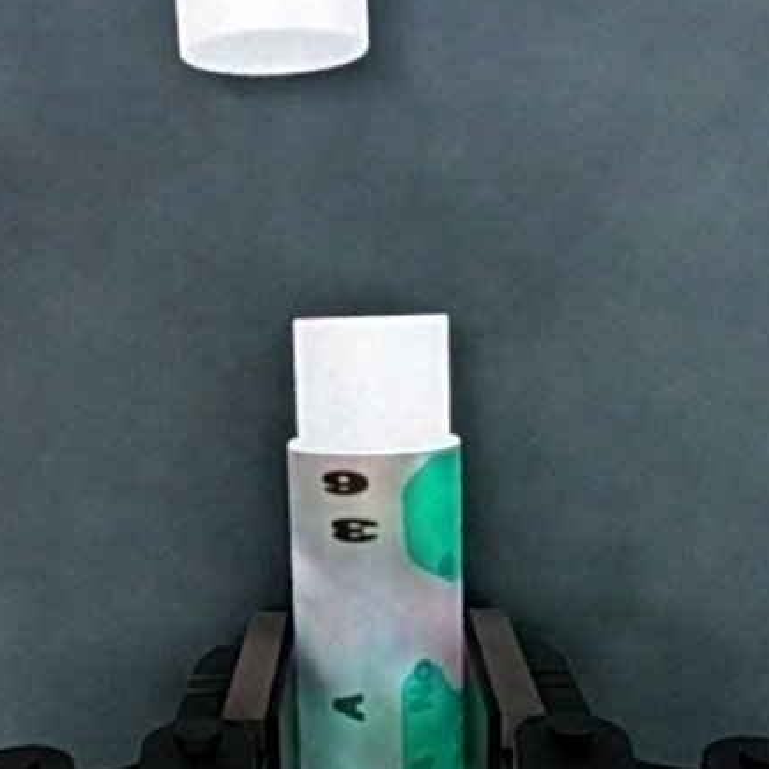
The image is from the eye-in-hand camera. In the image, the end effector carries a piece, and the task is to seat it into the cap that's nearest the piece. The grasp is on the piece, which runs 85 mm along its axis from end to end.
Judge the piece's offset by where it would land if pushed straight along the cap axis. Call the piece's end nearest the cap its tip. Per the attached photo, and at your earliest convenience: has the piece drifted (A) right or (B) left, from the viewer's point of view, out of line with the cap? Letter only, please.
A
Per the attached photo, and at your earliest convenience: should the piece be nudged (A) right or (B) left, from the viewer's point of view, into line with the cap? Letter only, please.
B
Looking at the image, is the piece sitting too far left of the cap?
No
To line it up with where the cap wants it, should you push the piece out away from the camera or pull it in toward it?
Pull in
